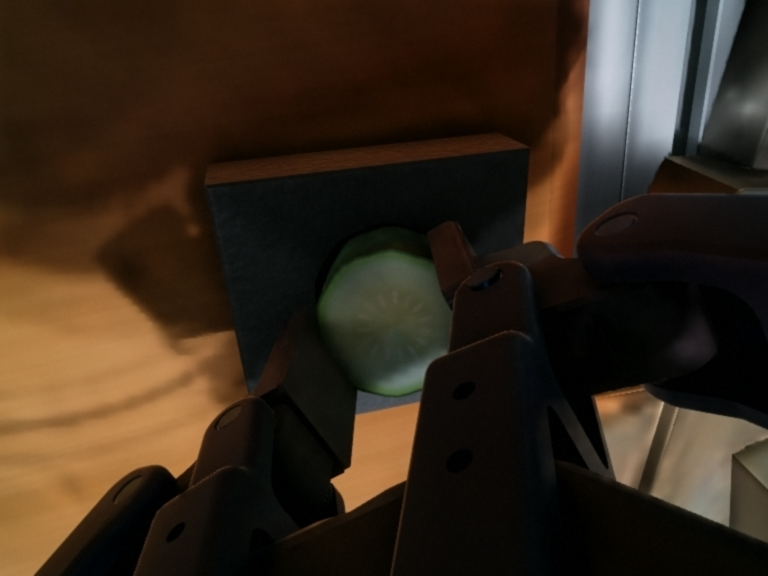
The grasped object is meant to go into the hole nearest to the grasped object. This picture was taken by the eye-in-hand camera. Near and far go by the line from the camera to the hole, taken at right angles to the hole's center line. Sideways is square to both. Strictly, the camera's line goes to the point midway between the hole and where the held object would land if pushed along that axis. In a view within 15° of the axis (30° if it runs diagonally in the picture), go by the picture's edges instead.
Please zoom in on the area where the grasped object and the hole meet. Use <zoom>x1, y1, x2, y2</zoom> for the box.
<zoom>170, 190, 490, 510</zoom>
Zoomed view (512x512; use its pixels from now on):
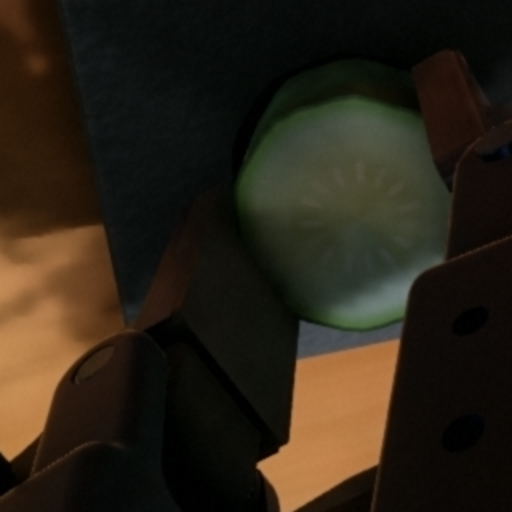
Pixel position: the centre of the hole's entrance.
(348, 164)
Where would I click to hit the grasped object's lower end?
(360, 167)
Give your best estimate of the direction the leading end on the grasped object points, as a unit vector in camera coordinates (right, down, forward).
[0.03, -0.35, 0.94]
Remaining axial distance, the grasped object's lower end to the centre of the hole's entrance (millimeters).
6.7 mm
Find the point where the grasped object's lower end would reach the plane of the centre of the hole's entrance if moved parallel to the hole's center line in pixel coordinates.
(349, 149)
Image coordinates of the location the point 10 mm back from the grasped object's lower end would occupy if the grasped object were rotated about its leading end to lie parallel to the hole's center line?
(377, 197)
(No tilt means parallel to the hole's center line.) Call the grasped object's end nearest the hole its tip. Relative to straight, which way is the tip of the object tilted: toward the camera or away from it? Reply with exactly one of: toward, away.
away
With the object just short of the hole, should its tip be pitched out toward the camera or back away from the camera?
Out toward the camera
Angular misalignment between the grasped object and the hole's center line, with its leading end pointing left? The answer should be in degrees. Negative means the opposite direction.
-11
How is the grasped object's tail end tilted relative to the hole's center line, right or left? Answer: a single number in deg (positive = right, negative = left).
-11
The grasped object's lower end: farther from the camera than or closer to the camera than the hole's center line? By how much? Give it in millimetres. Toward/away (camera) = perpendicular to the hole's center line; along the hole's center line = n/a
2.5 mm closer
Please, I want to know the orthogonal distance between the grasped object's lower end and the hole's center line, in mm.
2.9
